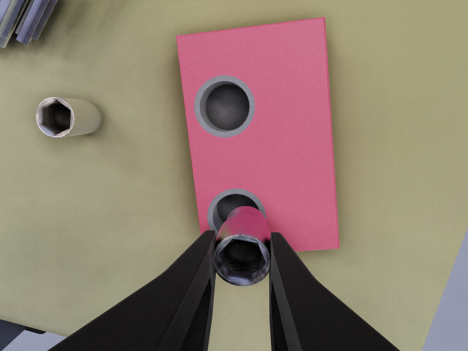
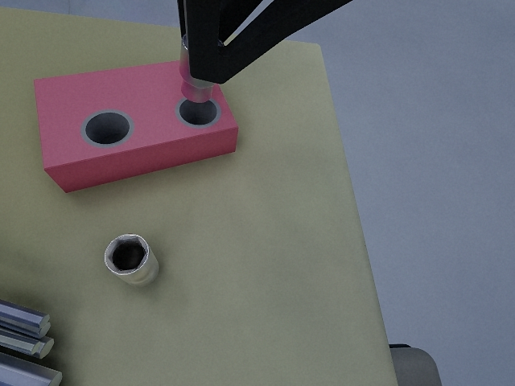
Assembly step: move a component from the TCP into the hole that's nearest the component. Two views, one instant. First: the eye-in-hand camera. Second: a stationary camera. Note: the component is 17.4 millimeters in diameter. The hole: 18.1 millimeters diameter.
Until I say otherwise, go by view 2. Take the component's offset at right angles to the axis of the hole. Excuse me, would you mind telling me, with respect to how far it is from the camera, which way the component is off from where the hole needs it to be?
Too far from the camera
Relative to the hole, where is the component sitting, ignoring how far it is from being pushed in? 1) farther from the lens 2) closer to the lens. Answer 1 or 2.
1
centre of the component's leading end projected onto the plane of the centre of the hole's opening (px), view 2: (197, 104)
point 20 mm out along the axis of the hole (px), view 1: (232, 234)
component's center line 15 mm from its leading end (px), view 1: (243, 244)
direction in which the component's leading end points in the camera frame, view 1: [0.09, -0.31, 0.95]
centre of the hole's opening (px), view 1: (236, 217)
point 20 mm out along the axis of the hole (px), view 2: (197, 77)
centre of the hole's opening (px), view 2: (198, 110)
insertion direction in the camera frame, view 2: [-0.15, 0.46, 0.87]
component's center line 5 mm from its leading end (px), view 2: (197, 83)
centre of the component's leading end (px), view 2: (196, 91)
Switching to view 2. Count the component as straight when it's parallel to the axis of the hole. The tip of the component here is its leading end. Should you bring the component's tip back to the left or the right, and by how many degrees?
The right, 9°
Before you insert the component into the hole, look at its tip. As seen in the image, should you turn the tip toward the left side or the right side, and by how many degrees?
The right side, 9 degrees
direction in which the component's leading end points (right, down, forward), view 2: [-0.30, 0.47, 0.83]
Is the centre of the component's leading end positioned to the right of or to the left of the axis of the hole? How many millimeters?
1 mm left
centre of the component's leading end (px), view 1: (246, 224)
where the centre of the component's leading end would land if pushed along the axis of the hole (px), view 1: (247, 217)
